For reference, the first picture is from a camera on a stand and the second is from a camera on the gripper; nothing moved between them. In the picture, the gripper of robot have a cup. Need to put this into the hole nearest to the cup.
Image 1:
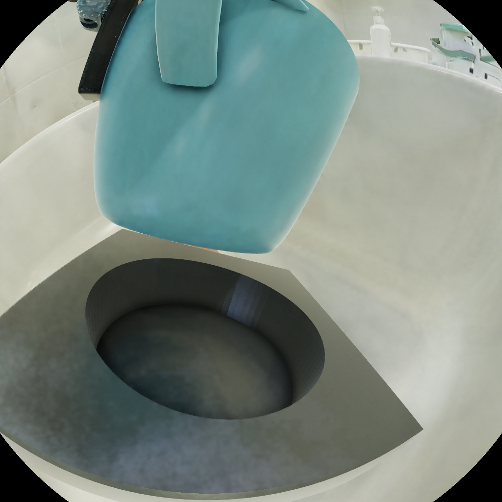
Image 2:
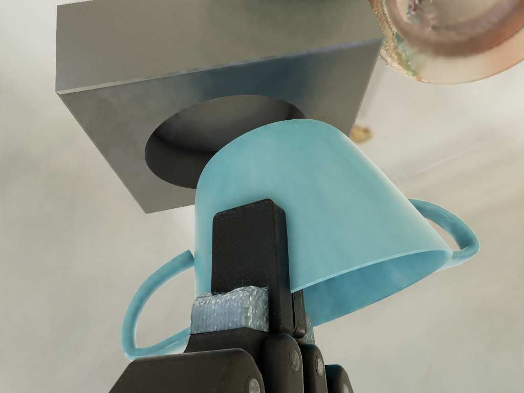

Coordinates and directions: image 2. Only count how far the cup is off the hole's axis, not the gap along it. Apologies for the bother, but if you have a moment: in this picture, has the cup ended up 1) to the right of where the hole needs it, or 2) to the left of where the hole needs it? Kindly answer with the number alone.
1
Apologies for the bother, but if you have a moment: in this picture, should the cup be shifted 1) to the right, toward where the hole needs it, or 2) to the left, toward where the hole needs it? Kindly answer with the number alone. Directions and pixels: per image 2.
2
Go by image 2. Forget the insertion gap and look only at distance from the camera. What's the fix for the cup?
Move it away from the camera.
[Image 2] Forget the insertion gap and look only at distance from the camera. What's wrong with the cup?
Too close to the camera.
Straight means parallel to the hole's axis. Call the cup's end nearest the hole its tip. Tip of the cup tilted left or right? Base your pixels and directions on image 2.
Left
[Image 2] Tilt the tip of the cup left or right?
Right
